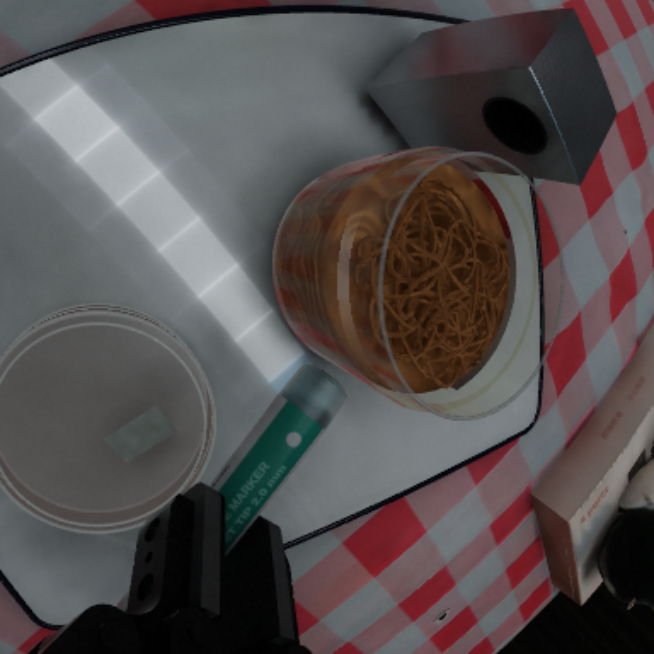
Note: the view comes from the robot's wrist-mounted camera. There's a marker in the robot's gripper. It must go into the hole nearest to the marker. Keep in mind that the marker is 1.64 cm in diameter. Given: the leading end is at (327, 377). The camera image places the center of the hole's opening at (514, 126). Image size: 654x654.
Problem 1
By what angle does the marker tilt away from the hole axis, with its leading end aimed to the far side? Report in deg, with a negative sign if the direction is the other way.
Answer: 4

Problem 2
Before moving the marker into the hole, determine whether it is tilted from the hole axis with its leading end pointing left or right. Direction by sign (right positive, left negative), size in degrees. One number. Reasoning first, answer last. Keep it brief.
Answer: Leading end at (327, 377)
30 mm back along its center line: (261, 464)
If it were straight, that would be at (260, 462)
The difference has a component of 1.7 px right
At about 3.61 px/mm, that's 1.7 / 3.61 = 0.5 mm
Its rear end leans asin(0.5 / 30) = 1° that way, so its leading end points left
Answer: -1

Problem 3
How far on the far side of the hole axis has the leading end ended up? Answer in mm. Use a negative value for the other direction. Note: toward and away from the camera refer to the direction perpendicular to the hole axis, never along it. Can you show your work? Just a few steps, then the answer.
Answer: Leading end at (327, 377), hole at (514, 126)
Gap along the axis ≈ 100.5 mm
Pushed straight in, it lands at (503, 141)
Its miss has a component of 18.5 px to the far side
Scale that way ≈ 1.89 px/mm
Offset = 18.5 / 1.89 = 9.8 mm
Answer: 9.8
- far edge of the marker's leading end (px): (325, 380)
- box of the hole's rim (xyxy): [485, 99, 543, 151]
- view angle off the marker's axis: 82°
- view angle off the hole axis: 46°
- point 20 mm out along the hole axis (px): (488, 162)
